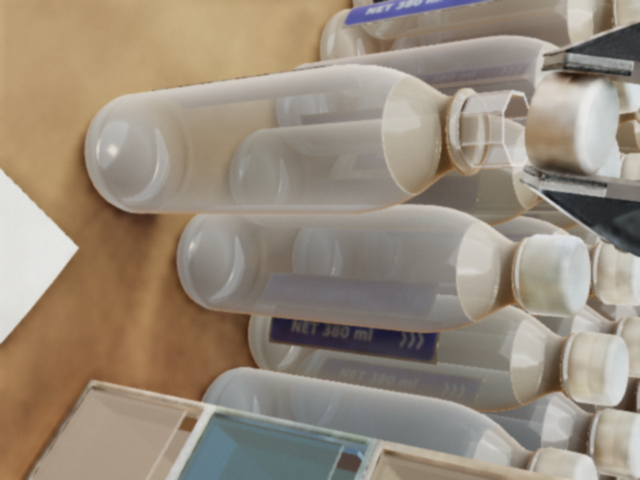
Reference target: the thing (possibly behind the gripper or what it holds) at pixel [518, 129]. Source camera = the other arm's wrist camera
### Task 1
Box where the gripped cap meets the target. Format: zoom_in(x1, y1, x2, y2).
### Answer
zoom_in(460, 50, 640, 230)
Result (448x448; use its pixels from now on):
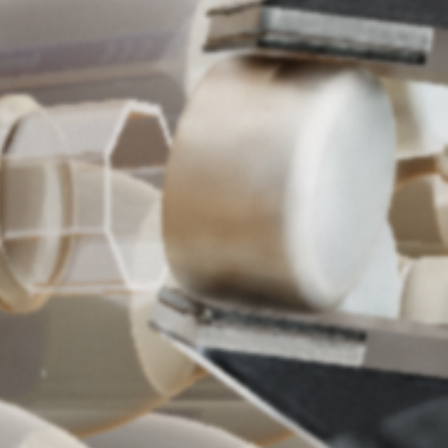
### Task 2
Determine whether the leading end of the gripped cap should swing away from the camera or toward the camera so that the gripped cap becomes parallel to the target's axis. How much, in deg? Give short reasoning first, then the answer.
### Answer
Leading end at (217, 177)
10 mm back along its center line: (291, 186)
If it were straight, that would be at (293, 171)
The difference has a component of 1.8 px toward the camera
At about 2.6 px/mm, that's 1.8 / 2.6 = 0.7 mm
Its back end leans asin(0.7 / 10) = 4° that way, so its leading end points away from the camera
Answer: Toward, 4°
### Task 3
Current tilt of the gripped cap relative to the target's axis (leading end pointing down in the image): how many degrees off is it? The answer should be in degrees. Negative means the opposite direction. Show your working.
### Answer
Leading end at (217, 177)
10 mm back along its center line: (291, 186)
If it were straight, that would be at (293, 171)
The difference has a component of 14.7 px down in the image
At about 7.86 px/mm, that's 14.7 / 7.86 = 1.9 mm
Its back end leans asin(1.9 / 10) = 11° that way, so its leading end points up in the image
Answer: -11
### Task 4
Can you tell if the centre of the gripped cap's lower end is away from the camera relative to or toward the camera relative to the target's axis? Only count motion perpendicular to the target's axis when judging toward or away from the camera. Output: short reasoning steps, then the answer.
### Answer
Leading end at (217, 177), target at (144, 197)
Gap along the axis ≈ 8.9 mm
Pushed straight on, it lands at (153, 181)
Its miss has a component of 9.6 px away from the camera
Scale that way ≈ 2.94 px/mm
Offset = 9.6 / 2.94 = 3.3 mm
Answer: Away
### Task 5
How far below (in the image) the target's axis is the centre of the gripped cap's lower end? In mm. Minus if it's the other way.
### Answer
-1.9
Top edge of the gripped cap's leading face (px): (236, 51)
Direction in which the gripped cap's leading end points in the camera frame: [-0.75, -0.22, 0.62]
